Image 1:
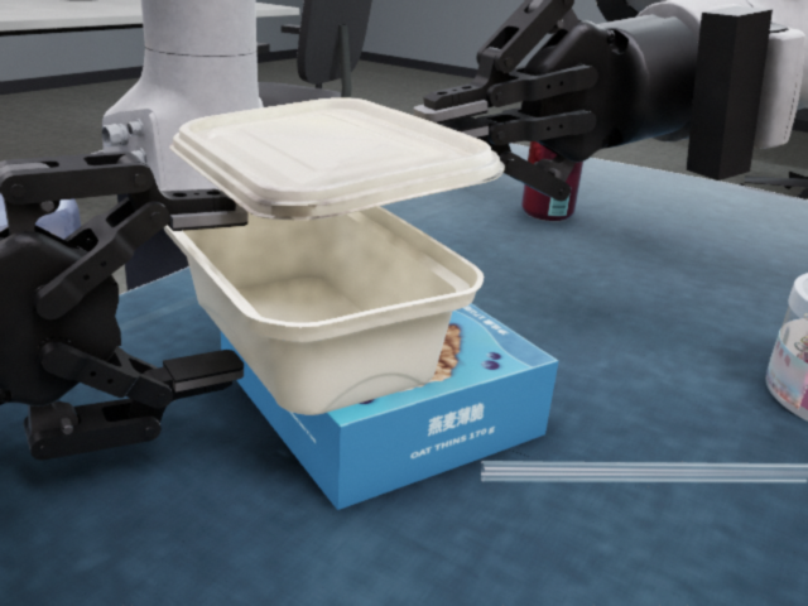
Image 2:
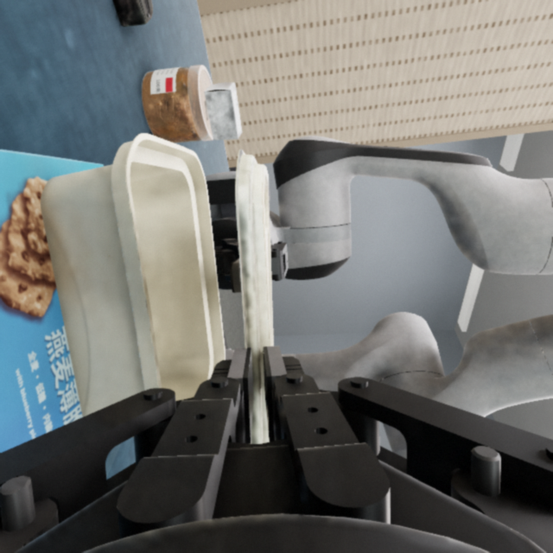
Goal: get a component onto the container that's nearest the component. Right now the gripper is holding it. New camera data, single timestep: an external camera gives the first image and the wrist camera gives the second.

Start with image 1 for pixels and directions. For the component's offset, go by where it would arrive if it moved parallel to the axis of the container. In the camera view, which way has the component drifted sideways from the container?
To the right
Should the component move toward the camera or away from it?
toward
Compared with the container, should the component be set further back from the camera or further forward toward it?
Further forward
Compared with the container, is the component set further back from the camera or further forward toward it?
Further back
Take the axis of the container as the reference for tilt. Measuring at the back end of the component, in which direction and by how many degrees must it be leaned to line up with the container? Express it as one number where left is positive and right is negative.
-6°
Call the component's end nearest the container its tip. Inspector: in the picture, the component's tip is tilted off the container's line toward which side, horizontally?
Right
